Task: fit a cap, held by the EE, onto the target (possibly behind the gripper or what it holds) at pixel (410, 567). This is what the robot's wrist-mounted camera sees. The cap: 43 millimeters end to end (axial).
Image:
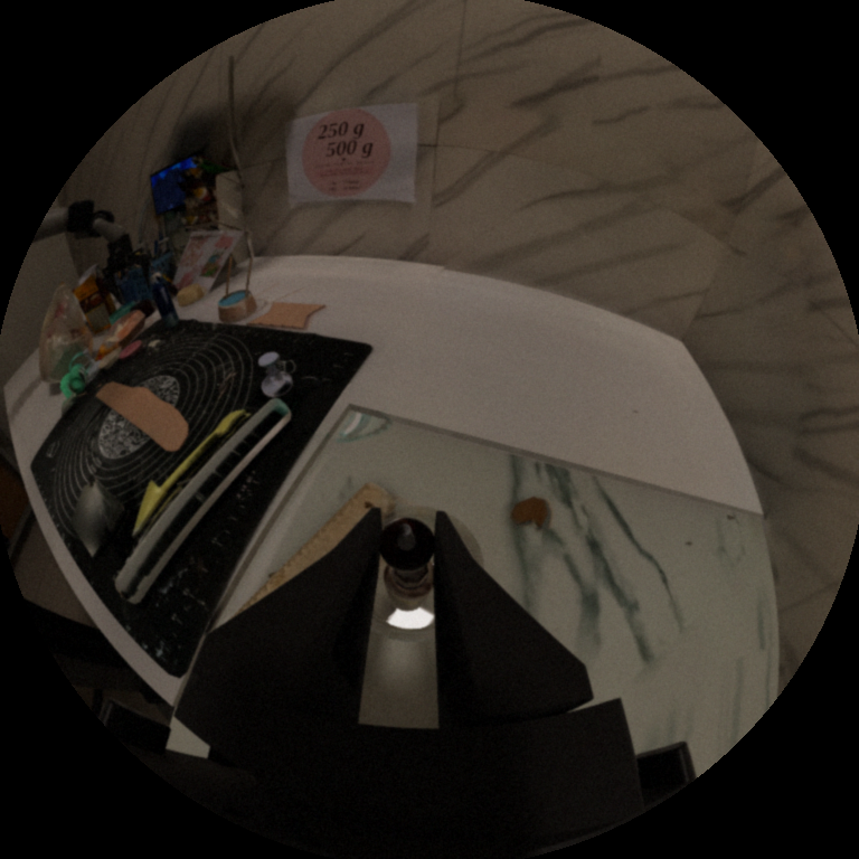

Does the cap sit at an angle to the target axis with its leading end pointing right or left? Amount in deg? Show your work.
Leading end at (407, 548)
30 mm back along its center line: (405, 536)
If it were straight, that would be at (408, 519)
The difference has a component of 1.8 px left
At about 3.19 px/mm, that's 1.8 / 3.19 = 0.6 mm
Its back end leans asin(0.6 / 30) = 1° that way, so its leading end points right
Final answer: Right, 1°
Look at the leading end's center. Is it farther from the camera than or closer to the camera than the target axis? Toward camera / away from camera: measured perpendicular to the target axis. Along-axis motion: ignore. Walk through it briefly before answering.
Leading end at (407, 548), target at (410, 567)
Gap along the axis ≈ 14.5 mm
Pushed straight on, it lands at (407, 558)
Its miss has a component of 8.4 px farther from the camera
Scale that way ≈ 2.1 px/mm
Offset = 8.4 / 2.1 = 4.0 mm
Final answer: Farther
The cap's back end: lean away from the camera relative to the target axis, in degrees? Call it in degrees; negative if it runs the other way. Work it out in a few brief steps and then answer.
If it were straight, the cap would be seen about 18° from end-on
It's seen about 7° from end-on
Its back end leans 18 - 7 = 11° closer to the camera, so its leading end points farther from the camera
Final answer: -11
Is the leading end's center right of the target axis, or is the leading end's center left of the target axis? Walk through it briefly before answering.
Leading end at (407, 548), target at (410, 567)
Gap along the axis ≈ 14.5 mm
Pushed straight on, it lands at (407, 558)
Its miss has a component of 4.2 px left
Scale that way ≈ 2.26 px/mm
Offset = 4.2 / 2.26 = 1.9 mm
Final answer: Left
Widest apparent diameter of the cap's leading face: 51 px
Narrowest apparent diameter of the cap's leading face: 48 px
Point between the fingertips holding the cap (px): (408, 521)
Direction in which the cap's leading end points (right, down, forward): [-0.05, 0.50, 0.87]
